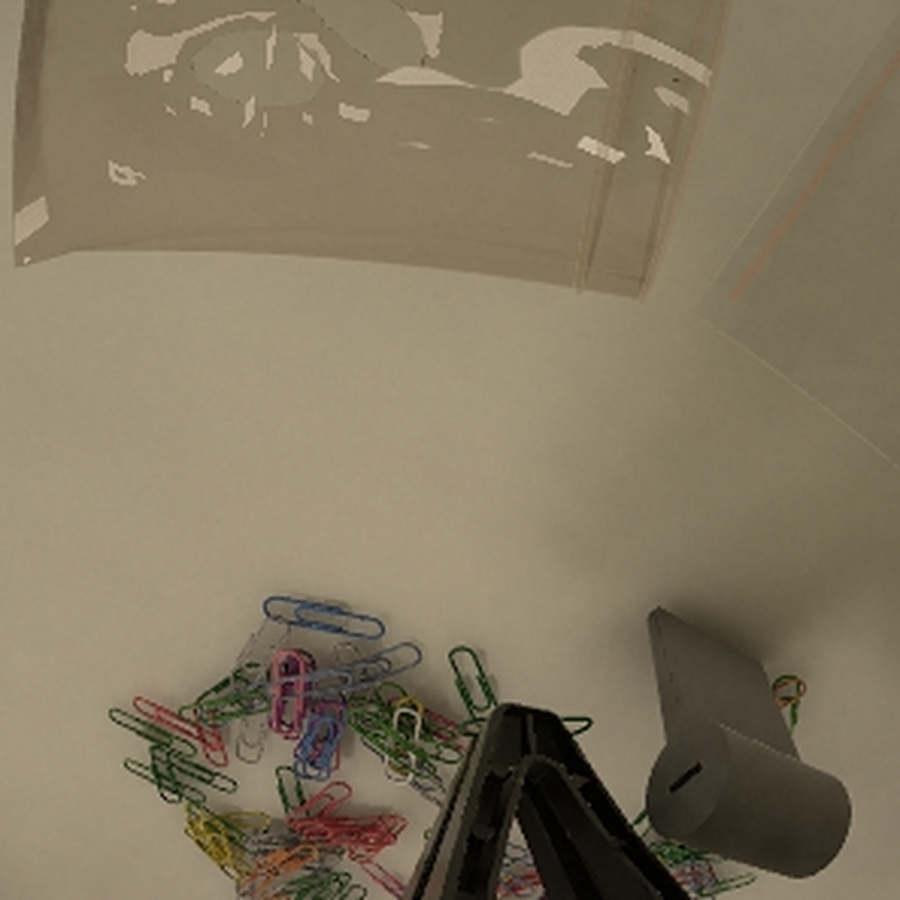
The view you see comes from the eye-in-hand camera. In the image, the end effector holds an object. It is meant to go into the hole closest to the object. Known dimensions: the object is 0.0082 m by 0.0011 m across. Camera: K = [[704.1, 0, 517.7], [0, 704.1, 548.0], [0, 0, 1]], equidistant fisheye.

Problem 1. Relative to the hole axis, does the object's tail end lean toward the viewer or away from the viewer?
Toward
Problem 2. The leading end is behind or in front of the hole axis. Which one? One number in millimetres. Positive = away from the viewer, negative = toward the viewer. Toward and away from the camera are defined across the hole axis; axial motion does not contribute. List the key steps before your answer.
Leading end at [589, 726], hole at [685, 778]
Gap along the axis ≈ 9.8 mm
Pushed straight in, it lands at [625, 741]
Its miss has a component of 68.7 px away from the viewer
Scale that way ≈ 2.69 px/mm
Offset = 68.7 / 2.69 = 25.5 mm
=> +25.5
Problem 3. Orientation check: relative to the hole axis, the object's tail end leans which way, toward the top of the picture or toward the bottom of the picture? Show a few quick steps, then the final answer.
Leading end at [589, 726]
30 mm back along its center line: [463, 728]
If it were straight, that would be at [467, 671]
The difference has a component of 53.1 px toward the bottom of the picture
At about 5.09 px/mm, that's 53.1 / 5.09 = 10.4 mm
Its tail end leans asin(10.4 / 30) = 20° that way, so its leading end points toward the top of the picture
=> Down
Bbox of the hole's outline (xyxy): [668, 760, 702, 796]
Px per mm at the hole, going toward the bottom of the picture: 5.3
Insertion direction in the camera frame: [0.85, 0.45, 0.28]
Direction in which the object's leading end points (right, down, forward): [0.86, 0.11, 0.50]
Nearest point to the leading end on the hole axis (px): [645, 762]
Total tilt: 23°
